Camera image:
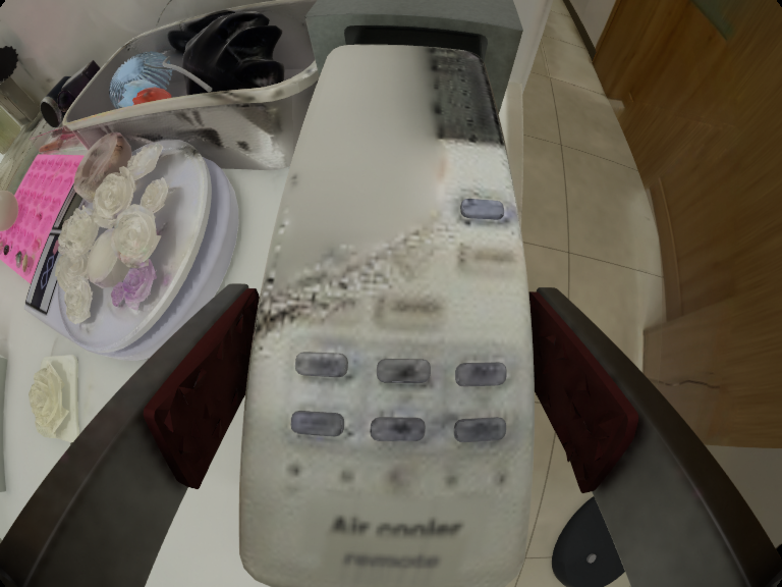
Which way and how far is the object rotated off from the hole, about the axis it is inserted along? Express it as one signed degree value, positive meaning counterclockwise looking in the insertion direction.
-2°

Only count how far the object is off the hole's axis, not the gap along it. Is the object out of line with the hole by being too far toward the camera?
Yes

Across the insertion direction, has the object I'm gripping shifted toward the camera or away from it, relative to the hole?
It has shifted toward the camera.

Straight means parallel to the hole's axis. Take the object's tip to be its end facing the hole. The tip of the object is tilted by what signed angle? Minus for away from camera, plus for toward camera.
-3°

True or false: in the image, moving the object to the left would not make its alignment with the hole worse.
False

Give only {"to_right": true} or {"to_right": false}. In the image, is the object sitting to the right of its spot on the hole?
{"to_right": false}

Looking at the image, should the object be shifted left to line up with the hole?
No

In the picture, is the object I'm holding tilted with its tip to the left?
Yes

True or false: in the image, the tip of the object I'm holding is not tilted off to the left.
False

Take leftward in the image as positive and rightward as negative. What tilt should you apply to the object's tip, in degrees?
-5°
